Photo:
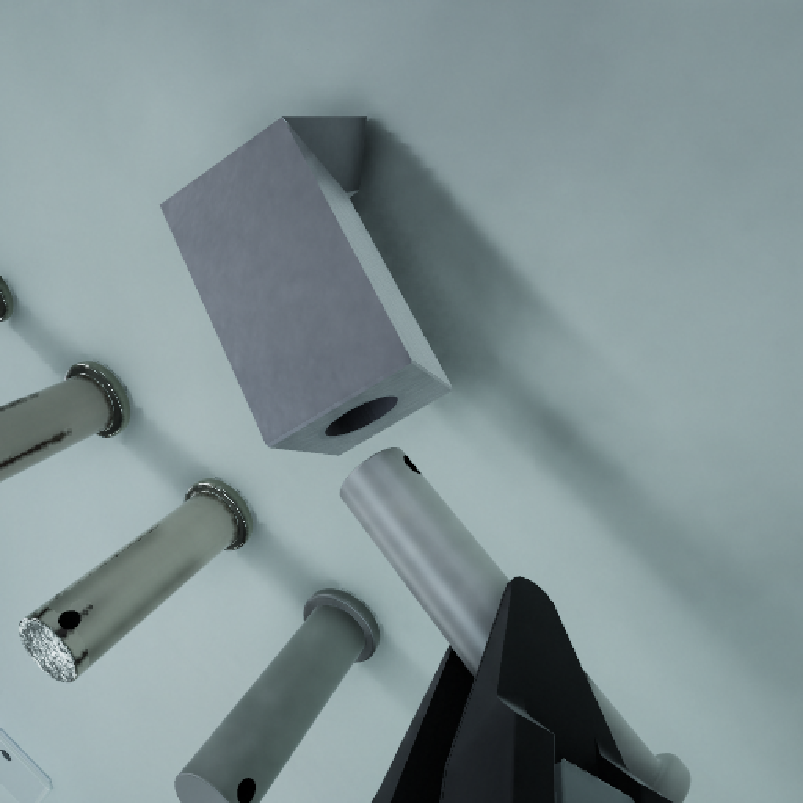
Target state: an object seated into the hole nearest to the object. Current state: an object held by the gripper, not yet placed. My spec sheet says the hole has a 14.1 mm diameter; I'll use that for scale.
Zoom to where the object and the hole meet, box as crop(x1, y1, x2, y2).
crop(230, 260, 660, 690)
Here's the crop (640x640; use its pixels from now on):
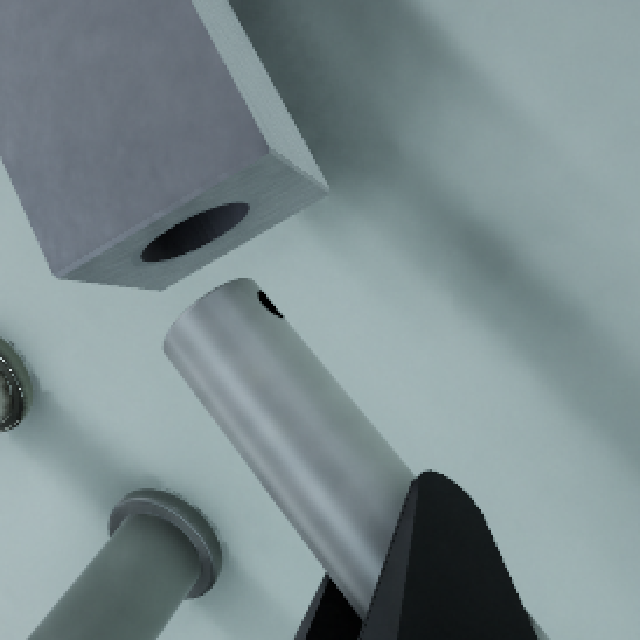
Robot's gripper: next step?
Swing the object's rear end 12° to the left and 10° further from the camera, pivoting on its leading end. Shift the object 0.29 cm to the right and 0.25 cm nearer to the camera. Then slide it straight in.
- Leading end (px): (208, 315)
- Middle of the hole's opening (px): (195, 232)
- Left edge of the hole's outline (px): (141, 259)
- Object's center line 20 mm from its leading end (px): (314, 451)
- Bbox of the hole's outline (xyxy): [140, 202, 249, 262]
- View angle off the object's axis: 70°
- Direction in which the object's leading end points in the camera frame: [-0.60, -0.70, 0.39]
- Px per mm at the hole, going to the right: 8.5
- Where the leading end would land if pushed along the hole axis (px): (175, 248)
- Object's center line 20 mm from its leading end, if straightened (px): (285, 473)
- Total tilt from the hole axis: 15°
